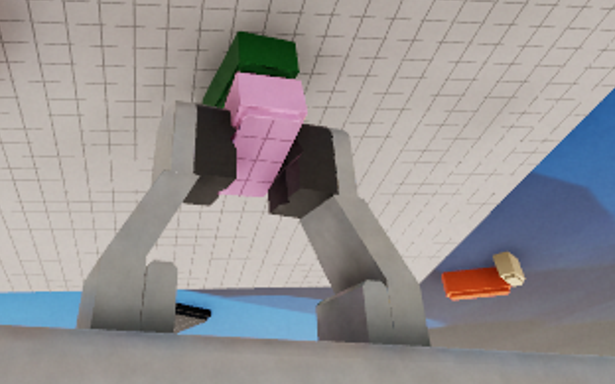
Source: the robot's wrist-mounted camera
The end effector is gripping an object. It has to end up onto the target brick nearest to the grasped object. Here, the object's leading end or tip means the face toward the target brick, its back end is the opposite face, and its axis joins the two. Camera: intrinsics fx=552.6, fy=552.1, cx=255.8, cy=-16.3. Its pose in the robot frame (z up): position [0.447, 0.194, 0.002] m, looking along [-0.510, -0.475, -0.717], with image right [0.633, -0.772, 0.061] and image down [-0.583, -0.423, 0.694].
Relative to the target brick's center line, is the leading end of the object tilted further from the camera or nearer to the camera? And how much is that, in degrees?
Further, 7°
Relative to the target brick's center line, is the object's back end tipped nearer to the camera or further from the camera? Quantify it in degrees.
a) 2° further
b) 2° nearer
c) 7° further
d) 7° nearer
d
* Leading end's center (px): (251, 120)
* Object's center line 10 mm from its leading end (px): (255, 154)
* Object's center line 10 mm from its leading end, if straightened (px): (253, 157)
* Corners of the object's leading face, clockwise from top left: (236, 71), (301, 80), (263, 162), (205, 156)
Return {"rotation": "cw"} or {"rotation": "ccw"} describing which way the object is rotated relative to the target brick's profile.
{"rotation": "ccw"}
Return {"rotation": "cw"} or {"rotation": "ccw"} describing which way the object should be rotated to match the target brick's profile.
{"rotation": "cw"}
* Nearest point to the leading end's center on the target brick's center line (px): (249, 126)
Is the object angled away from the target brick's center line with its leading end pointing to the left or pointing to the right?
Left
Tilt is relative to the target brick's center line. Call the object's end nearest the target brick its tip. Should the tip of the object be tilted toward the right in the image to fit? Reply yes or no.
yes
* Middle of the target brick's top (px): (248, 109)
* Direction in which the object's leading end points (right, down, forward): [-0.10, -0.60, 0.80]
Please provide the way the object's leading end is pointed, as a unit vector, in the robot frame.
[-0.12, -0.05, -0.99]
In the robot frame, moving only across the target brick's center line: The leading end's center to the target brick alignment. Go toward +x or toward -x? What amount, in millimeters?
-x, 2.5 mm
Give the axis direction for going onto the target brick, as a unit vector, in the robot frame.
[0.00, 0.00, -1.00]
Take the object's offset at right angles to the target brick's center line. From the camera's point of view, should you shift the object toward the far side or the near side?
The far side
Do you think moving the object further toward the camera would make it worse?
Yes
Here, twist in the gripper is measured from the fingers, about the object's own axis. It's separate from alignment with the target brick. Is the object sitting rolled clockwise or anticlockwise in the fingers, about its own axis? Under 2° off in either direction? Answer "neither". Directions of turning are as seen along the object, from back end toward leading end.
Anticlockwise
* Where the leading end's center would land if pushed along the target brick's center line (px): (250, 102)
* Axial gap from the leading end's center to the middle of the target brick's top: 5.2 mm
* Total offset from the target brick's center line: 2.9 mm
